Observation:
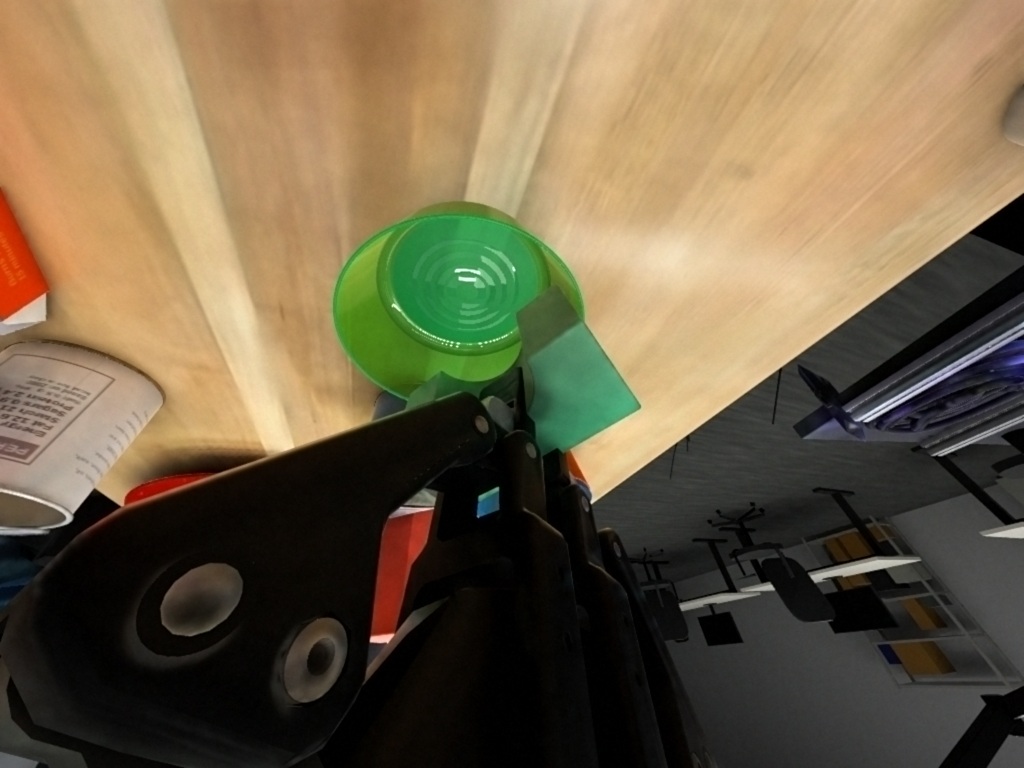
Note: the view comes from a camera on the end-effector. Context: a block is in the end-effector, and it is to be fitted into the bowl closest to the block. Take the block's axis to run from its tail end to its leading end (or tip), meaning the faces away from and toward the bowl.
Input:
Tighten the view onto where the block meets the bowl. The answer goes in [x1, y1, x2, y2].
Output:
[160, 0, 700, 540]
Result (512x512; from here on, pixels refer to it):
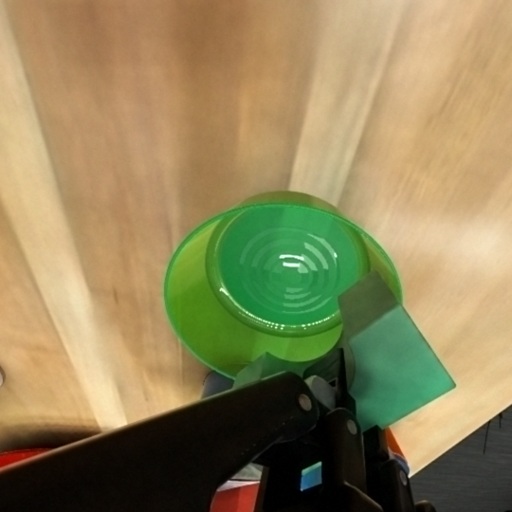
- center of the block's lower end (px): (328, 354)
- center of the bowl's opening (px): (289, 323)
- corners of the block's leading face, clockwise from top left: (236, 373), (375, 266), (422, 335), (293, 420)
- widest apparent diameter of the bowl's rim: 233 px
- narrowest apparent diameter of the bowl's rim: 180 px
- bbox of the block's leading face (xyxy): [236, 266, 422, 420]
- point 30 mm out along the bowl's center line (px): (288, 366)
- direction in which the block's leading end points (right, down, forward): [-0.07, -0.54, 0.84]
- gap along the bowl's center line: 32 mm
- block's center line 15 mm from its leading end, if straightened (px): (330, 381)
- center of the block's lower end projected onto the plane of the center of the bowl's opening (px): (324, 308)

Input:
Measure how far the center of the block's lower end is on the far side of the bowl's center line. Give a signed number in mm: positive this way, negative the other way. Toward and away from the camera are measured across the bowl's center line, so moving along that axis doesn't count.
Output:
-10

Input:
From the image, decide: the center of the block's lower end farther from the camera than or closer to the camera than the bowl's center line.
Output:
closer

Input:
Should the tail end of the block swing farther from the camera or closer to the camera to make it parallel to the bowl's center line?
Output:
farther

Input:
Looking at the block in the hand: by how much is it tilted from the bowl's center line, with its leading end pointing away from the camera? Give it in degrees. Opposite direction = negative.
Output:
17
